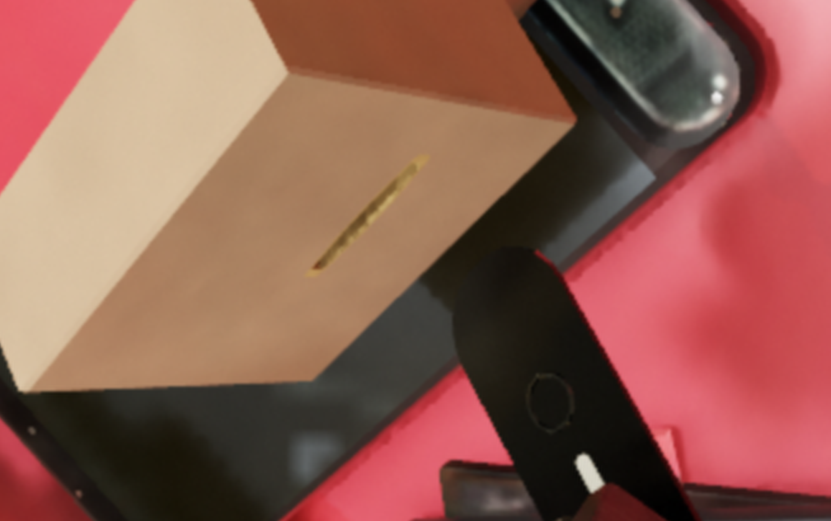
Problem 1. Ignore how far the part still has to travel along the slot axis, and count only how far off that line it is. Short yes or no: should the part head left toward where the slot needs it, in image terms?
Yes
